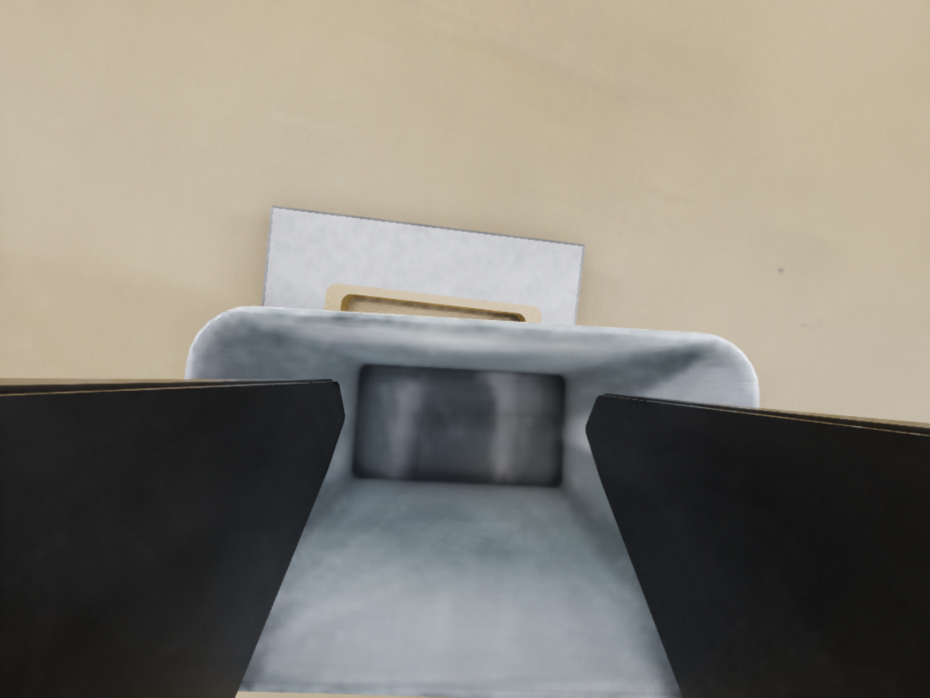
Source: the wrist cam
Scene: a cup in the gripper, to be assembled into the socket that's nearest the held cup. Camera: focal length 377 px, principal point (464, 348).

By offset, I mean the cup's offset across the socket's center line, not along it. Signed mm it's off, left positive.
-13.3 mm
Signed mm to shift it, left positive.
13.3 mm
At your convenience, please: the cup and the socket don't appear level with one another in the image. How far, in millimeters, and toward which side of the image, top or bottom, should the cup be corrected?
Toward the top, 25.9 mm
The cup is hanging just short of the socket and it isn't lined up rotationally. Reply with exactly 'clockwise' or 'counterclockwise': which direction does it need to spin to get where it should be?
clockwise
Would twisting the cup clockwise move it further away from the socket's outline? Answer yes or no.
No
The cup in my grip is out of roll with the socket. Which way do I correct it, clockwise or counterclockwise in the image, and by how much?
Clockwise, by 3°.
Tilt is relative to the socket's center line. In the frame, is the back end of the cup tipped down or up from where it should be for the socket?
up
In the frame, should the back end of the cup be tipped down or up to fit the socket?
down
